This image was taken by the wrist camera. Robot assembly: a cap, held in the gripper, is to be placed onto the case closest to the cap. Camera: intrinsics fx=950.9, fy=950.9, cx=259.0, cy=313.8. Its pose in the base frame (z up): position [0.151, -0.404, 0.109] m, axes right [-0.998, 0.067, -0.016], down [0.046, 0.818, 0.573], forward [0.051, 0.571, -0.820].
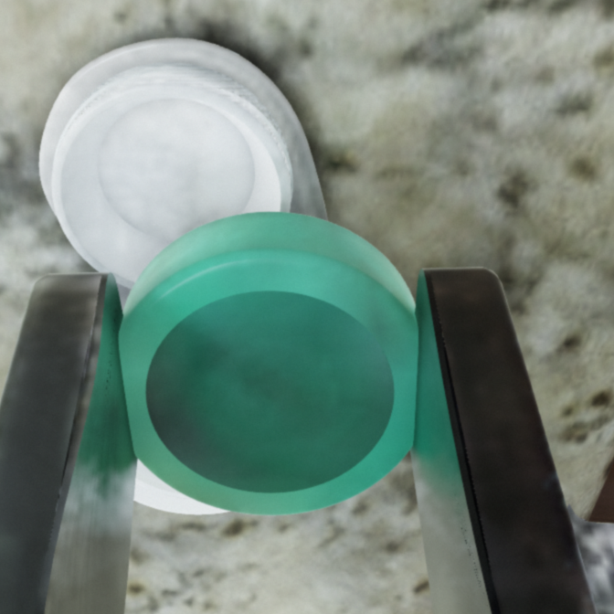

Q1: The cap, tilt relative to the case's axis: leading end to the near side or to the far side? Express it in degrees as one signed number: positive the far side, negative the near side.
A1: 4
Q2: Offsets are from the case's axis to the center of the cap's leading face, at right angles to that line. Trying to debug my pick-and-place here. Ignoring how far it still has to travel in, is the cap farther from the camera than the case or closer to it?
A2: Farther
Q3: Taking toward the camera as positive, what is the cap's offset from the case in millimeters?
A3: -7.1 mm
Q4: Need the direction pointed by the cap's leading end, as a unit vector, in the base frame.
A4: [0.01, 0.07, -1.00]
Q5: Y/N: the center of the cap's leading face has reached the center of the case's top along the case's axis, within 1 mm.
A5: No
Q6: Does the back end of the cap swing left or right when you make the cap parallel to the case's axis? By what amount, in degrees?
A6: 0 deg
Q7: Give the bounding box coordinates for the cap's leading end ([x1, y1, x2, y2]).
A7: [121, 210, 420, 462]
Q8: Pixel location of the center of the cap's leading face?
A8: [270, 346]
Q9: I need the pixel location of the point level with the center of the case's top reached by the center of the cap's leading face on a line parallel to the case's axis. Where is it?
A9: [271, 264]
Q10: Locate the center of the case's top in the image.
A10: [171, 199]
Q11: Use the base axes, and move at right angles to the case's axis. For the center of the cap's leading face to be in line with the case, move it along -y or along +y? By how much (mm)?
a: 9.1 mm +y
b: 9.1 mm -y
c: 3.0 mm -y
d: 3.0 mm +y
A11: b
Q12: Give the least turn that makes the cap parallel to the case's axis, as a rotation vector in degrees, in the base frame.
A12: [-4, 0, 0]
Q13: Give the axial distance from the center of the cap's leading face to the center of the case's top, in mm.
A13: 16.0 mm
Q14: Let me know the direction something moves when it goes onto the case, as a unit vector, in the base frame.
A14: [0.00, 0.00, -1.00]
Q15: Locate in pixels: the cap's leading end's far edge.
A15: [254, 462]
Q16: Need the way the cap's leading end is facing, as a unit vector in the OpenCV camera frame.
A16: [0.01, -0.51, 0.86]
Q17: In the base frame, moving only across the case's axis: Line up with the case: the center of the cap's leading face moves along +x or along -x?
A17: +x
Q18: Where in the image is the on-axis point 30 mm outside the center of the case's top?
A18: [139, 365]
